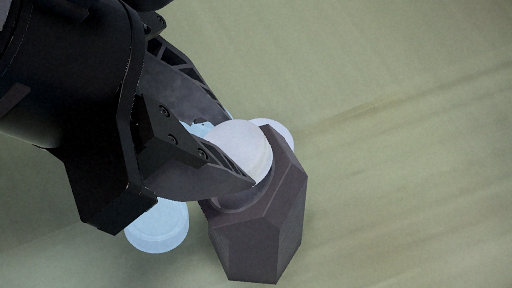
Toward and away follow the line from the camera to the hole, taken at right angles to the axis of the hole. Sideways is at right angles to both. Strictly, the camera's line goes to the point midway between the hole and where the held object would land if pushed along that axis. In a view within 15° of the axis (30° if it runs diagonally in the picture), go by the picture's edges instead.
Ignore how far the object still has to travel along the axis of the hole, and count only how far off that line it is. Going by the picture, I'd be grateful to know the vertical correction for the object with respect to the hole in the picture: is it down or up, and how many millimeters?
Down, 4 mm
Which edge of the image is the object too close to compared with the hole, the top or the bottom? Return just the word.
top
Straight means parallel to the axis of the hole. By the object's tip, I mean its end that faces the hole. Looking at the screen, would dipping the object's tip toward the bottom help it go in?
No
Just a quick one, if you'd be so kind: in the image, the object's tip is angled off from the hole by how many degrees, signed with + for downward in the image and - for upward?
+13°
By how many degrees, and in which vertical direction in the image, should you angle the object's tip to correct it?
13° up
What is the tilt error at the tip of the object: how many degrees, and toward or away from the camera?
7° away from the camera
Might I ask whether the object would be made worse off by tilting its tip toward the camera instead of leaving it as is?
No
